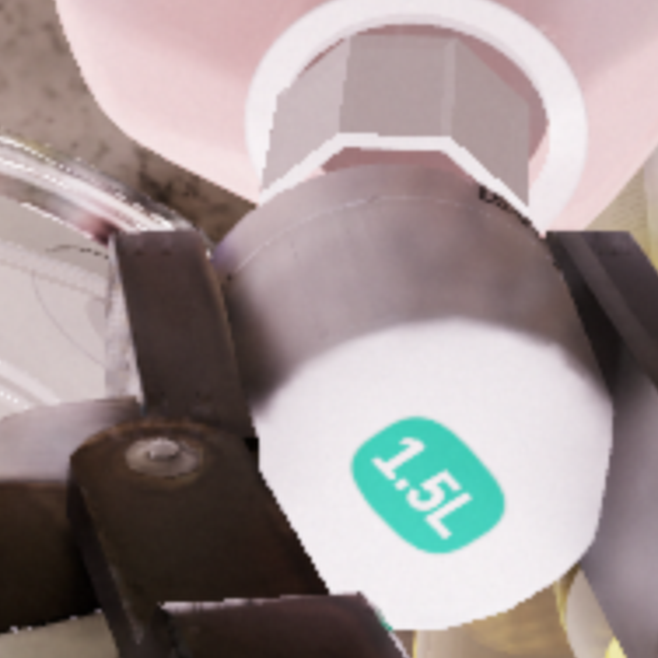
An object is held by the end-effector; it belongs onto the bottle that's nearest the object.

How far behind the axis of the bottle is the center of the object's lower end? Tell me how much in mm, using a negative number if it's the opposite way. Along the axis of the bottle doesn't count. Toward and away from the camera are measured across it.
-2.6
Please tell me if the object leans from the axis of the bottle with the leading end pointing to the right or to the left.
Left
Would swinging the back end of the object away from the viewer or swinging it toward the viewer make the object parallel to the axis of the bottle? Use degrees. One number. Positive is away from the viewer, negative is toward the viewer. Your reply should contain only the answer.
+5.0
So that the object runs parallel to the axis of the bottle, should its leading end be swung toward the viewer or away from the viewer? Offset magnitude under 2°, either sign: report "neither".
Toward
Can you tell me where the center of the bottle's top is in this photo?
(390, 246)
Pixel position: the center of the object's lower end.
(374, 324)
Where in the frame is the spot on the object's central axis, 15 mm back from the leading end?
(409, 428)
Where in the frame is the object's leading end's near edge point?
(385, 158)
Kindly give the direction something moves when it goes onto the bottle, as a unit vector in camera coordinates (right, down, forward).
[0.22, -0.54, 0.81]
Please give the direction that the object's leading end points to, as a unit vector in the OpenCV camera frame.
[0.00, -0.47, 0.88]
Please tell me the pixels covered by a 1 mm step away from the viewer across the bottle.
9.0
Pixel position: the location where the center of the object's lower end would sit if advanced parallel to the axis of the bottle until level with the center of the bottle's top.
(384, 221)
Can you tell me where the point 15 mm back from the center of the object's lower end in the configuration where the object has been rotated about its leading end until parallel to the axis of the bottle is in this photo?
(363, 439)
